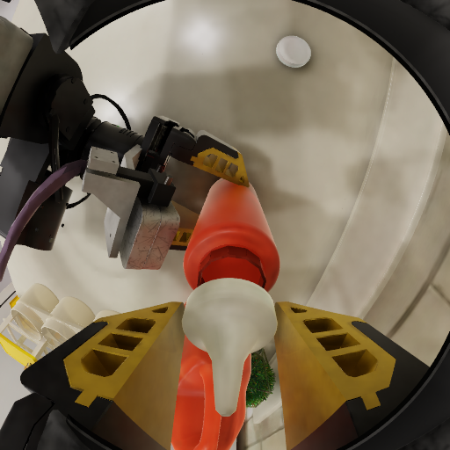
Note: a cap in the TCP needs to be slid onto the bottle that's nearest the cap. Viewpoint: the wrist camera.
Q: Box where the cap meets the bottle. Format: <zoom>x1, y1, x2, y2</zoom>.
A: <zoom>80, 190, 310, 420</zoom>
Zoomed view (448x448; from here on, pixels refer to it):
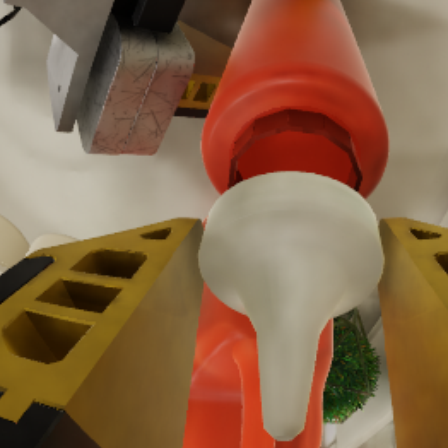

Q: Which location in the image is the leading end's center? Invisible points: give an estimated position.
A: (291, 236)

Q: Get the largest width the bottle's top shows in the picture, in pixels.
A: 134 px

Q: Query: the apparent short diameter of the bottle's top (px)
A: 104 px

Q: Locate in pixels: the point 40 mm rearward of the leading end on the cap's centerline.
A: (285, 390)

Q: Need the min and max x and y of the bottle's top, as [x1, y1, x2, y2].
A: [228, 127, 361, 231]

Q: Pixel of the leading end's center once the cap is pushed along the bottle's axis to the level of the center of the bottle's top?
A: (292, 197)

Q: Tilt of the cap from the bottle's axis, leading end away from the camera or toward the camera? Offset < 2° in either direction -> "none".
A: none

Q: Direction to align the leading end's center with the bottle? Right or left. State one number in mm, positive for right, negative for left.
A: +1

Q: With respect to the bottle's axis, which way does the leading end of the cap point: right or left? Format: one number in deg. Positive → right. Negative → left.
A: +1

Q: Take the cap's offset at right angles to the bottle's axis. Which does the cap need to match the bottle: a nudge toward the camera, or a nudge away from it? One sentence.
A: It needs a nudge toward the camera.

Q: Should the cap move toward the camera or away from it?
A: toward
